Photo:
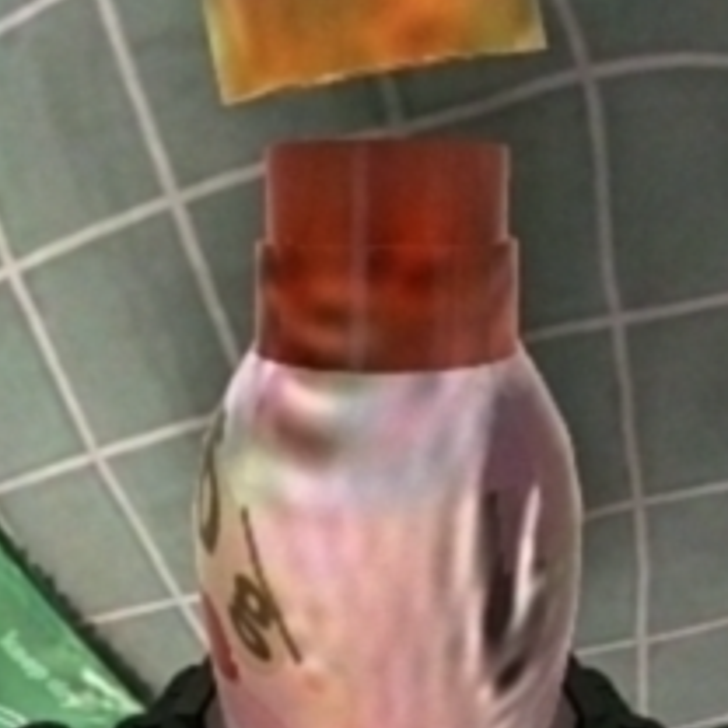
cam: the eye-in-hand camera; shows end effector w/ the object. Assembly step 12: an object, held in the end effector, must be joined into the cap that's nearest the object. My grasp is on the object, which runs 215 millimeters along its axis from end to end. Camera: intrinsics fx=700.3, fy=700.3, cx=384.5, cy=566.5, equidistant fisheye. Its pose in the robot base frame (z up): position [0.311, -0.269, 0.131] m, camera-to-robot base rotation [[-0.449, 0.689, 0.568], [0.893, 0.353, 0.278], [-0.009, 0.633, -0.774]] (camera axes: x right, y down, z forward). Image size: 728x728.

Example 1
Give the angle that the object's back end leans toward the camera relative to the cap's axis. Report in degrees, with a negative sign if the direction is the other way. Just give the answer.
+8

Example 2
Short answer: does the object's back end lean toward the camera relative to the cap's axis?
yes

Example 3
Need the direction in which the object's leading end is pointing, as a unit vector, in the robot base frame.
[-0.88, -0.46, -0.14]

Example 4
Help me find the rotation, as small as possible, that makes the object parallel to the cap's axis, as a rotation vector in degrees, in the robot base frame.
[-5, 6, 10]

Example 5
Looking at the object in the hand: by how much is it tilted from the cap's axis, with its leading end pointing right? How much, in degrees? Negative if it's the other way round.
+10

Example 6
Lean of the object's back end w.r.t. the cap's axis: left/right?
left

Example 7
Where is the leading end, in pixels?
[386, 141]

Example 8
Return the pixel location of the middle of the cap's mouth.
[383, 67]

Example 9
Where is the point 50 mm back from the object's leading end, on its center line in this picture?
[390, 458]

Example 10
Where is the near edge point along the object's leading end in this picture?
[387, 133]

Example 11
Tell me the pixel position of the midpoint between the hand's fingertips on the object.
[391, 688]

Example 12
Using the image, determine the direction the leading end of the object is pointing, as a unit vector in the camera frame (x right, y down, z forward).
[-0.01, -0.86, -0.52]

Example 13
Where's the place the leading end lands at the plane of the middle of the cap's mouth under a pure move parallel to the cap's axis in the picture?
[371, 71]
